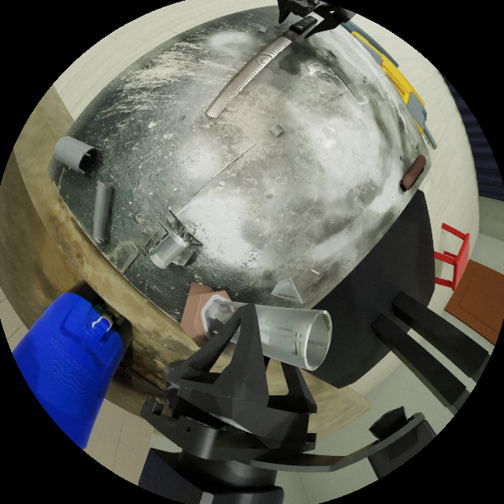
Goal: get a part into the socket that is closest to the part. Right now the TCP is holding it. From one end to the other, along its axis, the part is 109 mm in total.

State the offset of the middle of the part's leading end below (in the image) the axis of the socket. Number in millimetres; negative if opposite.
0

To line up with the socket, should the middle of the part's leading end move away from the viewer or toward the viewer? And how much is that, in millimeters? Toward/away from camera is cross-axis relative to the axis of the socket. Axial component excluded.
0 mm

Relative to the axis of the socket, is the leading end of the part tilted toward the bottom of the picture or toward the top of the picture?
up

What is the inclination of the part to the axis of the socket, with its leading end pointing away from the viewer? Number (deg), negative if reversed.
13

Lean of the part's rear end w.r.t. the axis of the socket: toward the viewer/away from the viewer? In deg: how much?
13° toward
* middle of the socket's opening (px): (219, 318)
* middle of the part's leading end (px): (225, 318)
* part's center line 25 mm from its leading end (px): (239, 323)
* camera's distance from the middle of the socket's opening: 19.7 cm
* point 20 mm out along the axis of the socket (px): (233, 318)
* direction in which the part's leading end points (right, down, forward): [-0.63, 0.14, 0.76]
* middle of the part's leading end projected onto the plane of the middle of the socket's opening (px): (220, 319)
